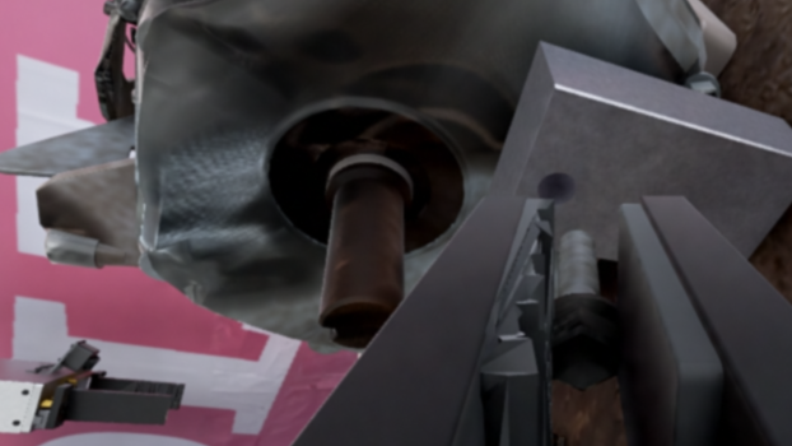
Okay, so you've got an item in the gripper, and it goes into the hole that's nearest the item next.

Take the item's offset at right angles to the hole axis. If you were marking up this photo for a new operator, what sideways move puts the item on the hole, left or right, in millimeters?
Left, 0.9 mm

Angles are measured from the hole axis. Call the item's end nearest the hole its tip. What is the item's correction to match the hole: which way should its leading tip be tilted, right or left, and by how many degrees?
Left, 6.2 degrees

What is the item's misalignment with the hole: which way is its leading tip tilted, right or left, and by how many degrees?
Right, 6.2 degrees

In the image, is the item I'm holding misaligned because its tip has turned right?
Yes

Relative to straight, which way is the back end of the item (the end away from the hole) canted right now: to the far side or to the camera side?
Camera side

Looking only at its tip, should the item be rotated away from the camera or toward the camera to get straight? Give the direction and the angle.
Toward the camera, 16.9°
